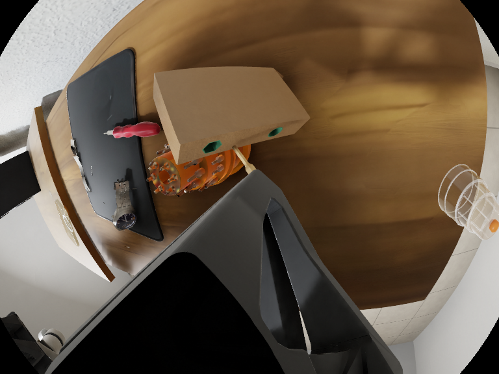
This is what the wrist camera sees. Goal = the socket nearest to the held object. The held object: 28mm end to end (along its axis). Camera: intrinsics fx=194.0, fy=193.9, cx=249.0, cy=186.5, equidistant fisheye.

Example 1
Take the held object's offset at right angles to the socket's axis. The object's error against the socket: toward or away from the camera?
Away
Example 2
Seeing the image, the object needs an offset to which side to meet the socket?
The left
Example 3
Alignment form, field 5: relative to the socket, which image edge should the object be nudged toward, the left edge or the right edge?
Left edge
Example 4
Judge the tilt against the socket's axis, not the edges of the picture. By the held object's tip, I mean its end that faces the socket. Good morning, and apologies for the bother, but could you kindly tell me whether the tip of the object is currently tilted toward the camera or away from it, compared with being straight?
Toward
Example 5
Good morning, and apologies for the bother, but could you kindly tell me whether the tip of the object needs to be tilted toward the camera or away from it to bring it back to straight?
Away
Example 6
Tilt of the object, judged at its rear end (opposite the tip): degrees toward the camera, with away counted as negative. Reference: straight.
-9°
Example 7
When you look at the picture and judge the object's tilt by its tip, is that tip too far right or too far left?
The tip is too far left.
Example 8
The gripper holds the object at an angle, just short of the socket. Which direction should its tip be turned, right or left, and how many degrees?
Right, 9 degrees
